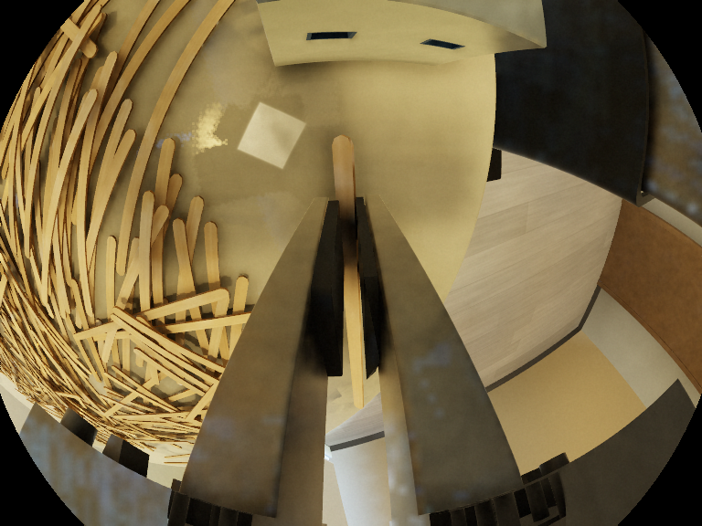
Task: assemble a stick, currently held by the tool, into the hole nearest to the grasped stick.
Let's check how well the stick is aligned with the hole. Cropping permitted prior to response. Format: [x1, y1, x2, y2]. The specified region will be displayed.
[230, 0, 510, 280]
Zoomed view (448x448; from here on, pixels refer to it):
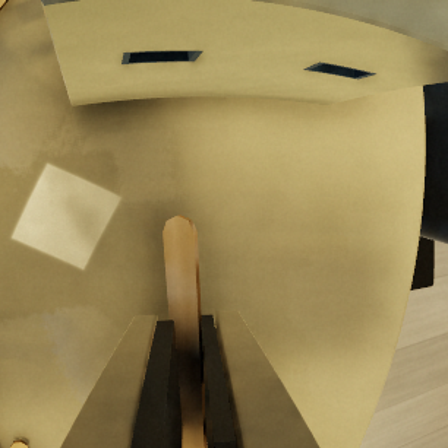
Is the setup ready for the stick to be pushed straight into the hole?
Not yet. Roll the stick 38 degrees clockwise, as seen from its rear end. Then slide it straight in.
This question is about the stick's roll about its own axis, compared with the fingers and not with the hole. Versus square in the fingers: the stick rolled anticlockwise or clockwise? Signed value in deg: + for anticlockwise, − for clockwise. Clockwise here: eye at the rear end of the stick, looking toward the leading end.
27
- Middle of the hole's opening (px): [161, 56]
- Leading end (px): [178, 215]
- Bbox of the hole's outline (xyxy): [128, 51, 196, 63]
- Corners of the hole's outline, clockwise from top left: [130, 53], [196, 51], [188, 60], [128, 63]
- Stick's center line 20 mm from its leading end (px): [185, 330]
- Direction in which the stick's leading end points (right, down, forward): [-0.05, -0.85, -0.53]
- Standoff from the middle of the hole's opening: 26.9 mm
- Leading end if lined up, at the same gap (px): [172, 216]
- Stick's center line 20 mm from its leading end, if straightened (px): [186, 329]
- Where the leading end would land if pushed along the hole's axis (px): [167, 57]
